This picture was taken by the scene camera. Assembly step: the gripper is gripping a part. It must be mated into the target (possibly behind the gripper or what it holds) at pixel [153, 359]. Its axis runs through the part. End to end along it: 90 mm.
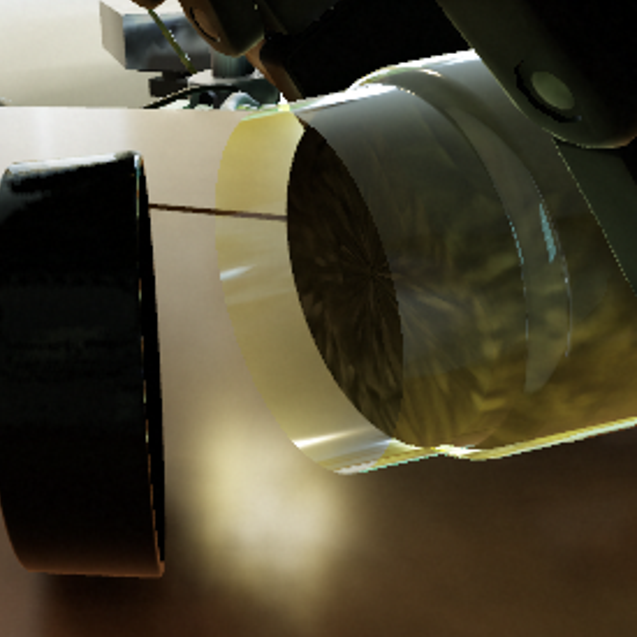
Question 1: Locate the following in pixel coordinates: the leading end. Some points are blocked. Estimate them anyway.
[292, 291]

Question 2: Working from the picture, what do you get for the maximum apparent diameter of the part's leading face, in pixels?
376 px

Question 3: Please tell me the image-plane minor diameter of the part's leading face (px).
166 px

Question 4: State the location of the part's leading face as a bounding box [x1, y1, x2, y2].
[214, 109, 403, 473]

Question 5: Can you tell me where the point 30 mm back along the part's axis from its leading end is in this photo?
[556, 233]

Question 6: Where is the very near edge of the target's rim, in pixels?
[143, 368]

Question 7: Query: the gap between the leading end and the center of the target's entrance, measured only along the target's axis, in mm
14.7 mm

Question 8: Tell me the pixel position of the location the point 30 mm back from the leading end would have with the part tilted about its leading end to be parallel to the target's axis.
[618, 275]

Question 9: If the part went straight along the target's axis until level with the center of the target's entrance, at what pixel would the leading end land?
[152, 297]

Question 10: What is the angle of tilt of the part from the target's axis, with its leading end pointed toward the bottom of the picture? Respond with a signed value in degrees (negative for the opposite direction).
10

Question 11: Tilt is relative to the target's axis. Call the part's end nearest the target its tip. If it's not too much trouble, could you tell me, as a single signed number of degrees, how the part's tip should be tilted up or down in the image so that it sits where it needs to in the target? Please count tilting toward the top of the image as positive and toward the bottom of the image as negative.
+10°

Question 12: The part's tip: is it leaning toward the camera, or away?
toward

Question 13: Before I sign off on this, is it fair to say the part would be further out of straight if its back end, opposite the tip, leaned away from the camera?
Yes

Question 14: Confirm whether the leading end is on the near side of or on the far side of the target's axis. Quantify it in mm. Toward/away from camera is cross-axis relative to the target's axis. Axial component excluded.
Hard to tell from this view: somewhere between 7.0 mm to the near side and 14.0 mm to the far side. I'd look again from closer, or from another side.
